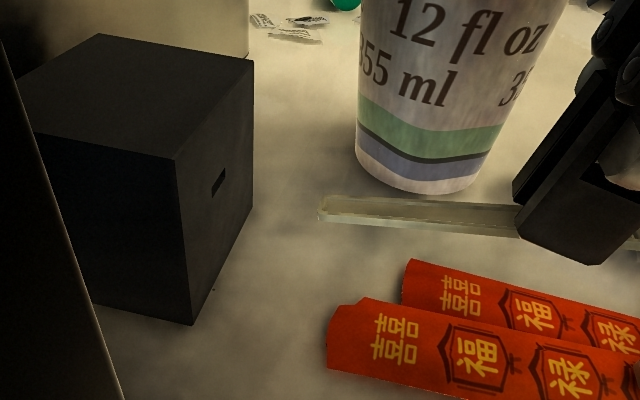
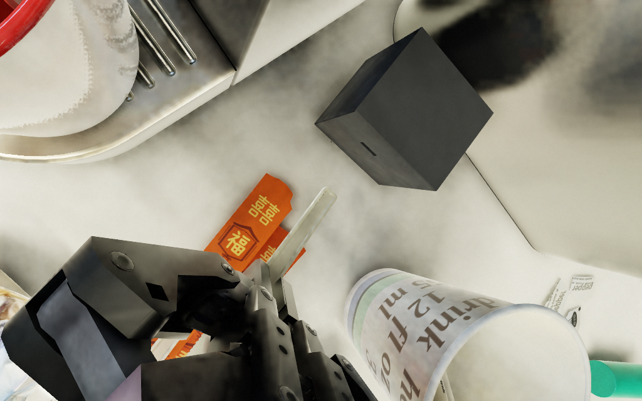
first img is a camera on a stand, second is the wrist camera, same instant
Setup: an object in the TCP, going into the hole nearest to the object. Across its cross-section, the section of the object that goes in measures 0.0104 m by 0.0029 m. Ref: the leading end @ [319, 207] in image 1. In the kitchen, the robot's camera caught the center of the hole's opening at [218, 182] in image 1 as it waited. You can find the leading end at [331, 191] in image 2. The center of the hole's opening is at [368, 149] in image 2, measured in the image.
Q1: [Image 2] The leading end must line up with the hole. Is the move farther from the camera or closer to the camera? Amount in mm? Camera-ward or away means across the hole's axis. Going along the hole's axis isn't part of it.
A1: 0.4 mm farther
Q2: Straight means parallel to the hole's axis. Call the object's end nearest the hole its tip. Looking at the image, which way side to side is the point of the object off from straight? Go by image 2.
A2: Left
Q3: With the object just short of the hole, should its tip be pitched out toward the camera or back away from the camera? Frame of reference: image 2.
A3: Out toward the camera
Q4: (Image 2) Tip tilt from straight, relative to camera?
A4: 11° away from the camera.
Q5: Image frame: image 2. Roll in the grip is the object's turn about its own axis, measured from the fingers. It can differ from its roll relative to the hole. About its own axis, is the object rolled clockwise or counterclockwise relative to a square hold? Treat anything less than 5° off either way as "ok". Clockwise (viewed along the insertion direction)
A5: ok
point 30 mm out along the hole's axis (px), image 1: [314, 201]
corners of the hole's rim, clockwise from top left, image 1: [225, 166], [225, 177], [211, 198], [211, 188]
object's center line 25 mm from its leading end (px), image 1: [405, 213]
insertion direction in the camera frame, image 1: [-0.98, -0.20, 0.09]
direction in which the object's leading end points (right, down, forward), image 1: [-0.97, -0.07, 0.23]
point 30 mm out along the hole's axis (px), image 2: [335, 190]
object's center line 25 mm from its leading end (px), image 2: [305, 227]
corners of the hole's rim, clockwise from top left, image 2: [359, 142], [362, 141], [377, 155], [373, 155]
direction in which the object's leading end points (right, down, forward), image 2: [0.56, -0.77, 0.32]
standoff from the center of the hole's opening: 31.9 mm
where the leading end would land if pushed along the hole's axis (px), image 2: [366, 146]
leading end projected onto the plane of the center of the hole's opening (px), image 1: [216, 186]
